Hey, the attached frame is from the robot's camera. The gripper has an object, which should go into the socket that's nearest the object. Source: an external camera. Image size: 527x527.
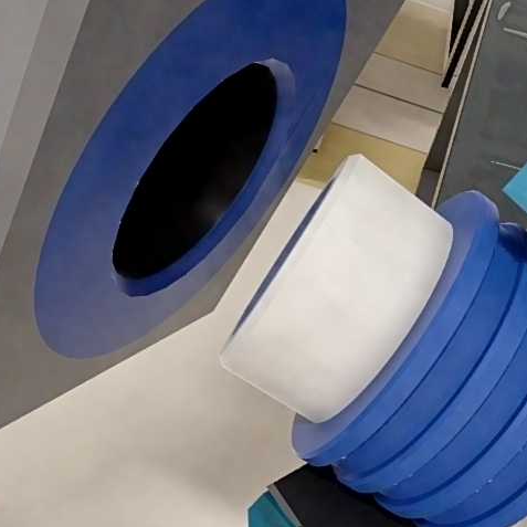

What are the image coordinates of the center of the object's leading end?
[281, 258]
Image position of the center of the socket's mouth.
[210, 189]
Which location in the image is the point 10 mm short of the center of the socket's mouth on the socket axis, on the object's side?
[269, 237]
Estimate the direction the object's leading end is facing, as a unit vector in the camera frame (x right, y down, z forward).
[-0.82, -0.52, -0.25]
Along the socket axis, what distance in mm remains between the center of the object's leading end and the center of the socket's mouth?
13.6 mm
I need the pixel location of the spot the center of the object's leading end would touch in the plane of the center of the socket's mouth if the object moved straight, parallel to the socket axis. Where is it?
[199, 191]
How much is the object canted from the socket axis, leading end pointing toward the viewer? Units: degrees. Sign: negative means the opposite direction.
13
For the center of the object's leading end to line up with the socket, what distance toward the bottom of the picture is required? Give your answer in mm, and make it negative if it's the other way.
-1.1
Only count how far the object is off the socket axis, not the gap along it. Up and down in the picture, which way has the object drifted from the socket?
Down
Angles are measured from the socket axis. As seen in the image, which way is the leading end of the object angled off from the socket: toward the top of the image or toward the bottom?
bottom
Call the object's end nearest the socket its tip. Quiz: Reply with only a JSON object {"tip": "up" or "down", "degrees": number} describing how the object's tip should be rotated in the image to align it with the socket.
{"tip": "up", "degrees": 4}
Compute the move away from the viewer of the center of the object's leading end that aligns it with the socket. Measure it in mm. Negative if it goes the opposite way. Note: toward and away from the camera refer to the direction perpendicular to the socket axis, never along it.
2.8
